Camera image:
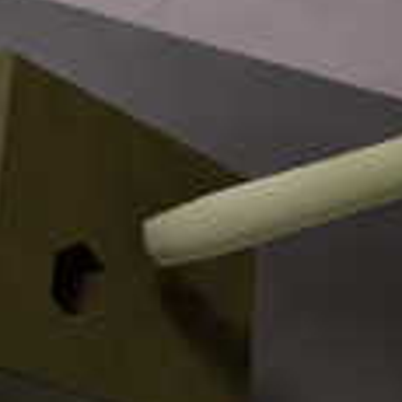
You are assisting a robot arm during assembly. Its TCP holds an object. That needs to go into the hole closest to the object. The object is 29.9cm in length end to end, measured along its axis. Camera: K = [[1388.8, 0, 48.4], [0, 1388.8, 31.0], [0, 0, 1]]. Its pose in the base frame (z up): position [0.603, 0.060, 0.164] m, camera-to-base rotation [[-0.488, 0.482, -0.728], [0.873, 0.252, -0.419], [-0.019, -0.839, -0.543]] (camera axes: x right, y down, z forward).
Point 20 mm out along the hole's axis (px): [240, 261]
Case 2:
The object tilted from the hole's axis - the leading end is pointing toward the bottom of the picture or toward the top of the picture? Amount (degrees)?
7 degrees down
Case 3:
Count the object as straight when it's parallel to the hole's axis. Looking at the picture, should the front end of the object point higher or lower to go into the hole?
higher
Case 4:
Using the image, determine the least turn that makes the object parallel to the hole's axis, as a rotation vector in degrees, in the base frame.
[-3, 5, -8]
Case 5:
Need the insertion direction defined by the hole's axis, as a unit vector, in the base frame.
[0.00, -0.86, -0.51]
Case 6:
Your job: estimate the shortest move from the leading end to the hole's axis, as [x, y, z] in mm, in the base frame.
[8.9, -1.1, 1.8]
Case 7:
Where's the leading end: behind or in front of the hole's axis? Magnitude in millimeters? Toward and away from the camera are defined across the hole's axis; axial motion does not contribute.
8.7 mm behind
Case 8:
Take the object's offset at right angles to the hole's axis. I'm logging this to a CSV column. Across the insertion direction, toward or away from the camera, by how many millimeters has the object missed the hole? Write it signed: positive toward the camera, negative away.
-8.7
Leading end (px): [149, 244]
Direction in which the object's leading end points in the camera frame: [-0.79, 0.33, 0.52]
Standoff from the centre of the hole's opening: 3.0 mm
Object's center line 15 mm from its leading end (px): [272, 206]
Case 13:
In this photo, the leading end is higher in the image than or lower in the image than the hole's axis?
Higher
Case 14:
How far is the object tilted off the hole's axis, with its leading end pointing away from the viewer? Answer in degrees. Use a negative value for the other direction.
-7
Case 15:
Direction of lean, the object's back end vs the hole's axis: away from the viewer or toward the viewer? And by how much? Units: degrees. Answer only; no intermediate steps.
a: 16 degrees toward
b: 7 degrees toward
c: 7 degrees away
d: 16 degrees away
c
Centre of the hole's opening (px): [79, 282]
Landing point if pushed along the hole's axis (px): [127, 247]
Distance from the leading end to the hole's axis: 9.2 mm
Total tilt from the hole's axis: 10 degrees
